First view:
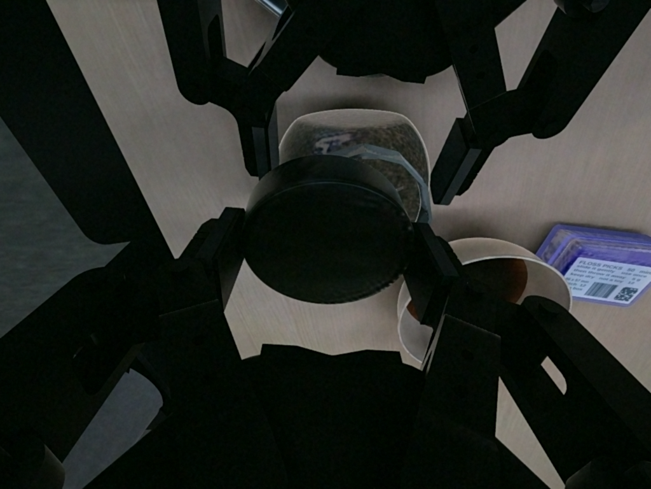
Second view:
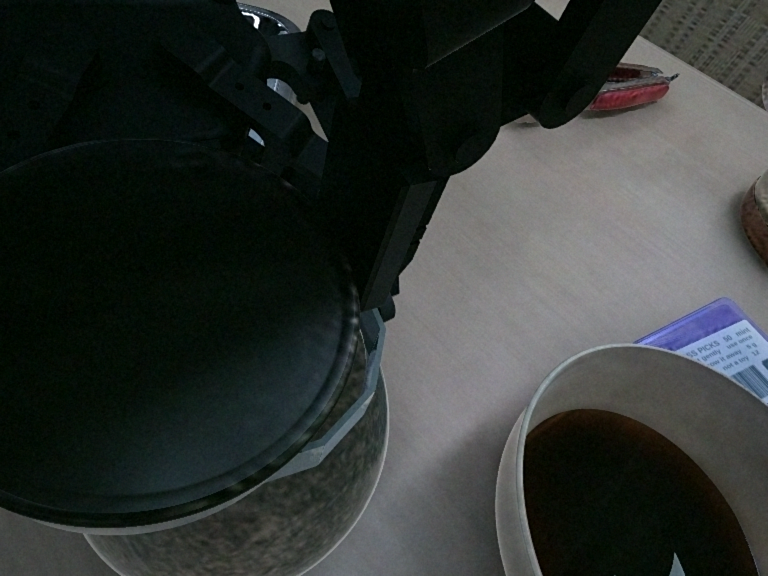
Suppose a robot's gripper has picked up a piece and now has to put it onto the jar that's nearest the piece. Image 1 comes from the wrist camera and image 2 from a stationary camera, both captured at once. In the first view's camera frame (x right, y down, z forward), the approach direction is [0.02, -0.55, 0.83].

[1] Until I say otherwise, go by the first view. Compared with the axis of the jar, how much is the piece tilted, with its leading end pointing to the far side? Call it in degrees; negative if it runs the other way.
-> -10
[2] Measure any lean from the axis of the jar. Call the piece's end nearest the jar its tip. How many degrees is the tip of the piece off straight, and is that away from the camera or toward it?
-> 10°, toward the camera
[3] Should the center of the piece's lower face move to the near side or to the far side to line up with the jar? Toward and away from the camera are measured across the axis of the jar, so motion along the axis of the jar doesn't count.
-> far side
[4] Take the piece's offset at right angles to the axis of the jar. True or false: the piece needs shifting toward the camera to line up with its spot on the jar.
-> False
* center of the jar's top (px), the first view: (363, 220)
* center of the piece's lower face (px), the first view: (324, 226)
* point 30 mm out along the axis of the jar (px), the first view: (370, 259)
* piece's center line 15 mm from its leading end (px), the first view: (324, 251)
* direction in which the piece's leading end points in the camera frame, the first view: [0.02, -0.68, 0.73]
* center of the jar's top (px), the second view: (250, 325)
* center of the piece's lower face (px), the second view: (161, 335)
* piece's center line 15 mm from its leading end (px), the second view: (154, 301)
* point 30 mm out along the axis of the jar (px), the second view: (250, 233)
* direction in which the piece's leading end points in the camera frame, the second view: [-0.32, 0.45, 0.84]
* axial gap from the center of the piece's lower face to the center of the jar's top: 7.8 mm
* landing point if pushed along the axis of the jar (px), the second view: (167, 354)
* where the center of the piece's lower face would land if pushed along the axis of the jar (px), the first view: (325, 218)
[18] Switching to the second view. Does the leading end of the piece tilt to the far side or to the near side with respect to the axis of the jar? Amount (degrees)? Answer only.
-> far side, 9°
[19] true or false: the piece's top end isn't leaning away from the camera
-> true
